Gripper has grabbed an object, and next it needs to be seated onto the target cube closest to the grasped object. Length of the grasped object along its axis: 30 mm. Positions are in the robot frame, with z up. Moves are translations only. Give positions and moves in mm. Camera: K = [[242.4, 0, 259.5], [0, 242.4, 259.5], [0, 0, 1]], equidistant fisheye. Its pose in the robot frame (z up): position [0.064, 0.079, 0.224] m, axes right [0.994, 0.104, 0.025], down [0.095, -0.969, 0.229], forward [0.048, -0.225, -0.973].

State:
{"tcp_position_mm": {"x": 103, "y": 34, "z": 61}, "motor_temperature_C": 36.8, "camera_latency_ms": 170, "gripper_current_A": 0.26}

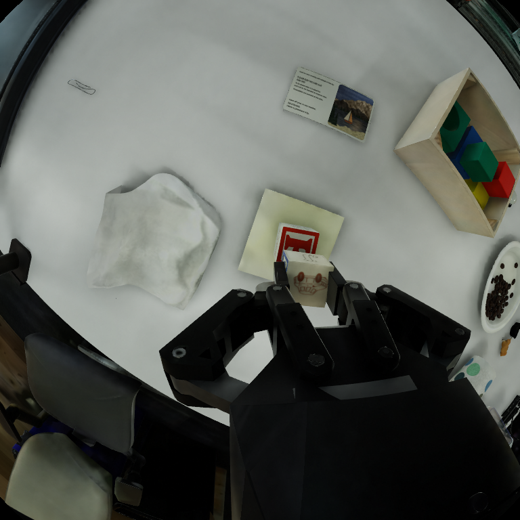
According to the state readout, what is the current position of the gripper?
{"x": 103, "y": 34, "z": 61}
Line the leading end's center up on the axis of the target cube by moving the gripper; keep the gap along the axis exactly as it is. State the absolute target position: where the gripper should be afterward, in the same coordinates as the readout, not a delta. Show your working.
Now at {"x": 103, "y": 34, "z": 61}
Move by {"x": -2, "y": 16, "z": 0}
x: 103 - 2 = 101
y: 34 + 16 = 50
z: 61 + 0 = 61
Answer: {"x": 101, "y": 50, "z": 61}
